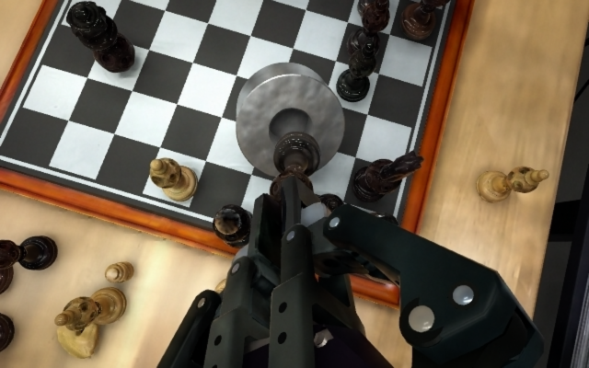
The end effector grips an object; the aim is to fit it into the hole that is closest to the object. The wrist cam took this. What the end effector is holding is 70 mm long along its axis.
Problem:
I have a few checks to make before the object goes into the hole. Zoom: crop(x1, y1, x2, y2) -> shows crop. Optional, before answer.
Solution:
crop(240, 90, 360, 210)
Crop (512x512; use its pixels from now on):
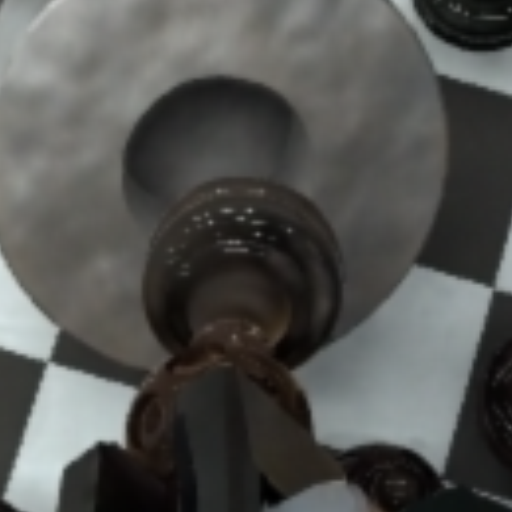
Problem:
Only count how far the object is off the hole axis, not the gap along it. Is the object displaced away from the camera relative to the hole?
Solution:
Yes
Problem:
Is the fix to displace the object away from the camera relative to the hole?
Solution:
No
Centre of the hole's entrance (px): (219, 172)
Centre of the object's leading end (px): (245, 268)
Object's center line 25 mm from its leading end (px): (235, 354)
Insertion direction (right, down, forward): [-0.13, -0.49, 0.86]
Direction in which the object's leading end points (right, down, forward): [0.06, -0.51, 0.86]
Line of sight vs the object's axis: 26 degrees
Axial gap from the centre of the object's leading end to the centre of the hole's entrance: 28.6 mm
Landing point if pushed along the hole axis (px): (220, 193)
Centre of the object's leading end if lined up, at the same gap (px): (244, 245)
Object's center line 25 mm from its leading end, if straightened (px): (271, 348)
